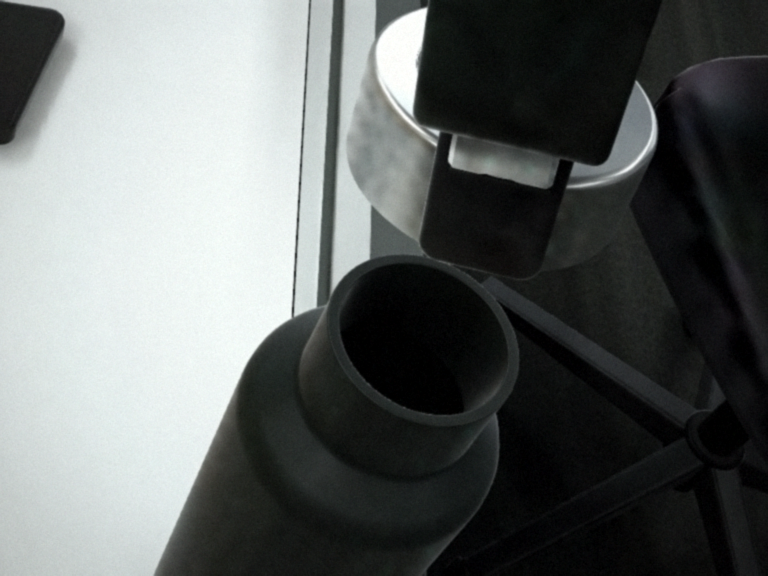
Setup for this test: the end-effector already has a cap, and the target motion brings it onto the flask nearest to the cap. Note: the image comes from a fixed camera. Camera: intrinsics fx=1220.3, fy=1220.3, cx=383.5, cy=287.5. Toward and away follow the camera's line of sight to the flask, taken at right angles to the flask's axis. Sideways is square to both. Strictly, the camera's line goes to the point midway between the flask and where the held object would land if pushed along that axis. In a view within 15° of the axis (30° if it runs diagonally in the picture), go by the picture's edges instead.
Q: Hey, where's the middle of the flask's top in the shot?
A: (425, 335)

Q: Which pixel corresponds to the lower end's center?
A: (484, 174)

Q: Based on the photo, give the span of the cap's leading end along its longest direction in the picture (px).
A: 284 px

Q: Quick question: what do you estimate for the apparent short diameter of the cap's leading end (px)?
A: 169 px

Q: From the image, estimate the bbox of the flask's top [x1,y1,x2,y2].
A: [326, 253, 519, 426]

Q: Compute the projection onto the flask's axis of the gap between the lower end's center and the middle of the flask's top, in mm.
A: 58 mm

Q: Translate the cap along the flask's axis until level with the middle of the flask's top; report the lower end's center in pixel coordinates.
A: (390, 331)

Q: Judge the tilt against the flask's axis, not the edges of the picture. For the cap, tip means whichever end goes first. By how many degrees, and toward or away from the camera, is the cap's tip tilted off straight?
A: 6 degrees, toward the camera.

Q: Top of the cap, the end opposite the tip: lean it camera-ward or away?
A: Camera-ward

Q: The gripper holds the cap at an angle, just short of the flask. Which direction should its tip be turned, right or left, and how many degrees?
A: Left, 8 degrees

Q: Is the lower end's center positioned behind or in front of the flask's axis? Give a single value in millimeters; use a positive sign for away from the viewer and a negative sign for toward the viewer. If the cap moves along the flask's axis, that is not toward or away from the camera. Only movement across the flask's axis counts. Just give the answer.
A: -5

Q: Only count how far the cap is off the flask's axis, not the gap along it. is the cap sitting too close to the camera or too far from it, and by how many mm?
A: too close to the camera, 5 mm
